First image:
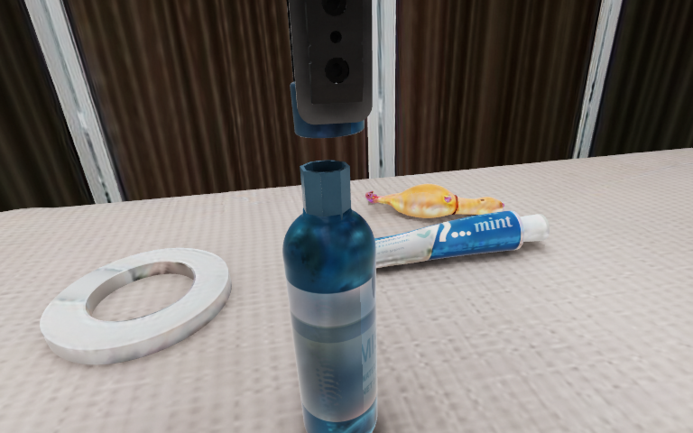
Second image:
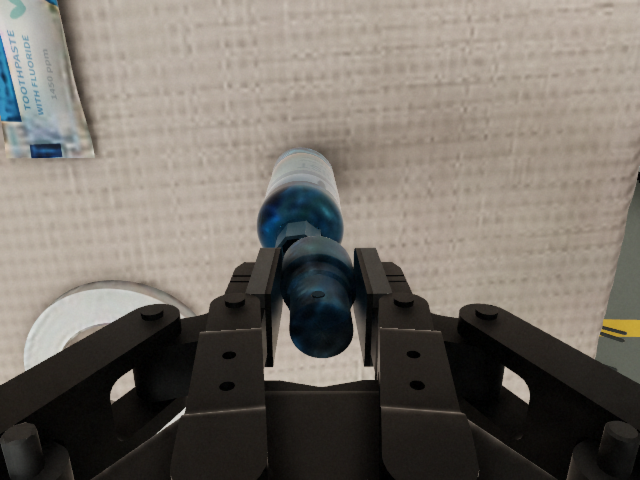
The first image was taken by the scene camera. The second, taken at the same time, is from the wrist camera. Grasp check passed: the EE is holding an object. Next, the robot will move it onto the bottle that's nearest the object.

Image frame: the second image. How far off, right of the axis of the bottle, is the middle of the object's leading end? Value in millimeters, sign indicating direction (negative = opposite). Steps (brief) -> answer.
Leading end at [317, 267], bottle at [298, 257]
Gap along the axis ≈ 14.1 mm
Pushed straight on, it lands at [317, 252]
Its miss has a component of 18.3 px right
Scale that way ≈ 2.66 px/mm
Offset = 18.3 / 2.66 = 6.9 mm
So: 6.9

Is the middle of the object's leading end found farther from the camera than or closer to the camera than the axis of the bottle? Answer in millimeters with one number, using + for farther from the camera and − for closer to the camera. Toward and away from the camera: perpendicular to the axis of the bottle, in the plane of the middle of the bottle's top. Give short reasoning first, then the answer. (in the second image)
The second image: leading end at [317, 267], bottle at [298, 257]
The first image: leading end at [329, 131], bottle at [324, 165]
Let g be the gap along the axis, d the offset away from the second image's camera, and s the offset to the right in the second image
s ≈ 6.9 mm
In the second image it looks 2.9 mm out along the axis: 0.38 g + 0.92 d - 0.05 s = 2.9
In the first image it looks 11.7 mm out along the axis: 0.96 g - 0.01 d - 0.27 s = 11.7
Solving: g = 14.1 mm, d = -2.3 mm
So: -2.3

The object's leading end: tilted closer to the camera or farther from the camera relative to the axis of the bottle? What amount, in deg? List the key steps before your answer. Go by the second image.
If it were straight, the object would be seen about 23° from end-on
It's seen about 24° from end-on
Its tail end leans 24 - 23 = 1° farther from the camera, so its leading end points closer to the camera
So: Closer, 1 degree

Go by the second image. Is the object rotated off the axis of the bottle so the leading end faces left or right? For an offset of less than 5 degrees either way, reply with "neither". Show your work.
Leading end at [317, 267]
30 mm back along its center line: [317, 309]
If it were straight, that would be at [318, 308]
The difference has a component of 0.9 px left
At about 3.45 px/mm, that's 0.9 / 3.45 = 0.3 mm
Its tail end leans asin(0.3 / 30) = 1° that way, so its leading end points right
So: neither
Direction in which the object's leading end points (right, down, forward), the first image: [0.05, 0.92, 0.39]
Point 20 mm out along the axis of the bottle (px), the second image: [297, 280]
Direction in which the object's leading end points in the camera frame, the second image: [-0.01, -0.35, 0.93]
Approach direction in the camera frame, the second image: [-0.01, -0.34, 0.94]
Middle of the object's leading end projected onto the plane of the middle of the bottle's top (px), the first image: [332, 170]

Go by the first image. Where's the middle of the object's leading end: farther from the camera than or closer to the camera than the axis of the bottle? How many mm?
Closer, 6.7 mm

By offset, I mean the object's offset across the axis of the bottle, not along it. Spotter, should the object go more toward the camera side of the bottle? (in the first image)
No
